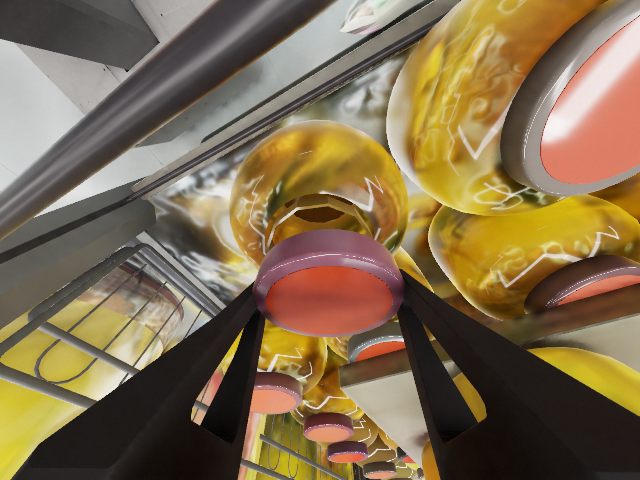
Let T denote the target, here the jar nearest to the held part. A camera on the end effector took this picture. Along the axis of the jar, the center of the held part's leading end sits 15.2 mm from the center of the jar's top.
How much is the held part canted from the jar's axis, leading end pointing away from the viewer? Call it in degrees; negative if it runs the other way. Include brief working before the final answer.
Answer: Leading end at (328, 281)
10 mm back along its center line: (328, 298)
If it were straight, that would be at (329, 295)
The difference has a component of 2.3 px away from the viewer
At about 1.41 px/mm, that's 2.3 / 1.41 = 1.6 mm
Its rear end leans asin(1.6 / 10) = 9° that way, so its leading end points toward the viewer
Answer: -9
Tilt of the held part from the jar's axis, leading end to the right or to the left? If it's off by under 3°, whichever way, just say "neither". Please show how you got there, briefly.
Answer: Leading end at (328, 281)
10 mm back along its center line: (328, 298)
If it were straight, that would be at (329, 295)
The difference has a component of 0.4 px to the left
At about 2.02 px/mm, that's 0.4 / 2.02 = 0.2 mm
Its rear end leans asin(0.2 / 10) = 1° that way, so its leading end points to the right
Answer: neither
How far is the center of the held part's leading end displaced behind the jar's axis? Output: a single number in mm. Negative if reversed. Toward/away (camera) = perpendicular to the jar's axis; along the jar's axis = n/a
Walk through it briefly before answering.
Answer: Leading end at (328, 281), jar at (320, 253)
Gap along the axis ≈ 15.2 mm
Pushed straight on, it lands at (326, 263)
Its miss has a component of 10.1 px away from the viewer
Scale that way ≈ 1.35 px/mm
Offset = 10.1 / 1.35 = 7.5 mm
Answer: 7.5
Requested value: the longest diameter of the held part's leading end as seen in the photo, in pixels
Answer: 138
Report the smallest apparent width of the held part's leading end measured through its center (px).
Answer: 86
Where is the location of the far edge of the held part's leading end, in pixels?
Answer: (329, 315)
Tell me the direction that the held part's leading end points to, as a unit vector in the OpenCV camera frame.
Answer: [0.00, -0.66, 0.75]
